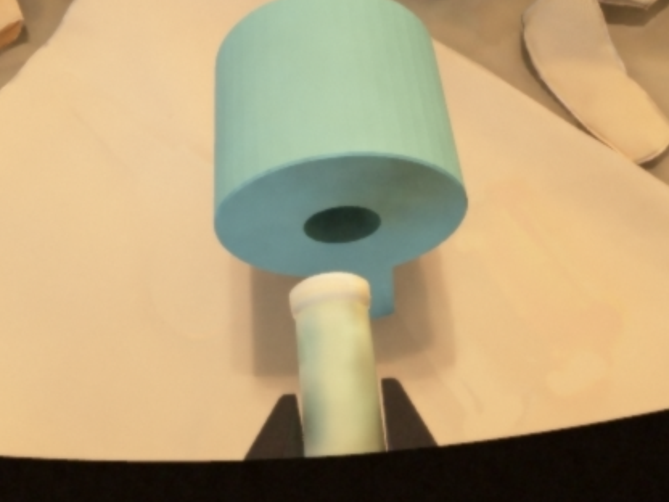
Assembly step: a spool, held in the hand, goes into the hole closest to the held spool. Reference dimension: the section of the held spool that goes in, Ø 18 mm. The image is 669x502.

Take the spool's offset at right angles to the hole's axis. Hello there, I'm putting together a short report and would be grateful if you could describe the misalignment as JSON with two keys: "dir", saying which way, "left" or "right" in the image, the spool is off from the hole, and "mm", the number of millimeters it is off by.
{"dir": "left", "mm": 4.5}
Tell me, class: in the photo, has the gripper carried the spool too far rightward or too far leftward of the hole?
It has carried it too far leftward.
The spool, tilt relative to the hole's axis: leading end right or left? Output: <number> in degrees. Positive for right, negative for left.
0
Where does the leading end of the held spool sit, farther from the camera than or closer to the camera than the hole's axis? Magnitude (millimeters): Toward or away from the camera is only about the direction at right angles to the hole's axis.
Closer, 2.1 mm
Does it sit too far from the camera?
No.
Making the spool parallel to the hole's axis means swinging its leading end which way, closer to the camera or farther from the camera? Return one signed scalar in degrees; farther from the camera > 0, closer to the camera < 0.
-1
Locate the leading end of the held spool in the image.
[329, 287]
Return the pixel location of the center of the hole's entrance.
[342, 225]
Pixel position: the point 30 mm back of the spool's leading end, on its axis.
[342, 424]
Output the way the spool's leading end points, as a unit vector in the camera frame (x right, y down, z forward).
[-0.10, -0.84, 0.54]
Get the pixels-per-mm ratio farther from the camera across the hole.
1.9
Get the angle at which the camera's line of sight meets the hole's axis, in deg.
62°
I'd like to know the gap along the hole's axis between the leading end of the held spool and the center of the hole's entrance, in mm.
16.6 mm
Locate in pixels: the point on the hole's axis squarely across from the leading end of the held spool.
[349, 289]
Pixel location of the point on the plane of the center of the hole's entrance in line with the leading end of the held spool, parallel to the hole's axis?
[323, 223]
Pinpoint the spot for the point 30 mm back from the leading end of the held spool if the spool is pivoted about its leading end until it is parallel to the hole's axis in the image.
[341, 424]
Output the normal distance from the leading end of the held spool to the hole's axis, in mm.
5.0 mm
